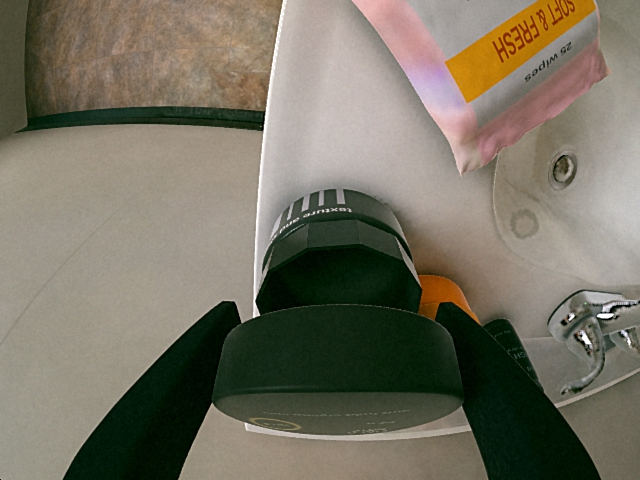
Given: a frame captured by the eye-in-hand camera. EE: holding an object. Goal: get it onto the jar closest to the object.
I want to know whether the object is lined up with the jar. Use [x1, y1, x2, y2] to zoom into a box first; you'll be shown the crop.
[190, 150, 520, 480]
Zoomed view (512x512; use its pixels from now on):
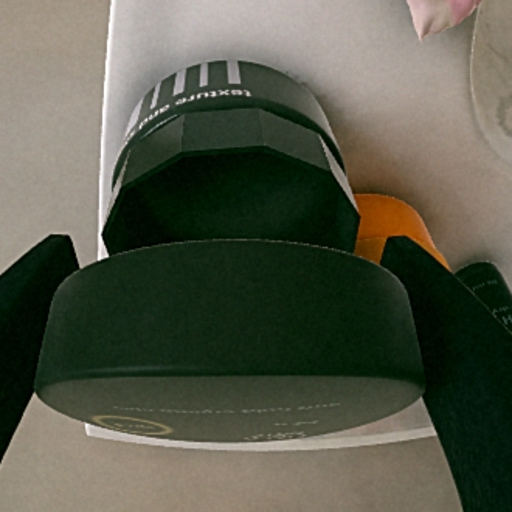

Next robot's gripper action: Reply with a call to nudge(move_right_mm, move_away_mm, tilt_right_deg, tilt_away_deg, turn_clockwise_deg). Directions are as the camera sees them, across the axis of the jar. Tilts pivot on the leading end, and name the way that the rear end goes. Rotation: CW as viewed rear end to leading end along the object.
nudge(0.9, 3.2, 1, -9, 0)

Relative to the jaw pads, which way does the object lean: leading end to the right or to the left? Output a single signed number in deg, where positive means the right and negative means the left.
0
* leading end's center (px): (230, 331)
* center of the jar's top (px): (231, 252)
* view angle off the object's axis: 69 degrees
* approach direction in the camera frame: [0.02, -0.56, 0.83]
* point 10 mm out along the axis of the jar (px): (232, 283)
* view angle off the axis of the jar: 49 degrees
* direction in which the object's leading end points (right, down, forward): [0.03, -0.68, 0.73]
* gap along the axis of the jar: 25.3 mm
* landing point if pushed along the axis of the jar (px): (228, 244)
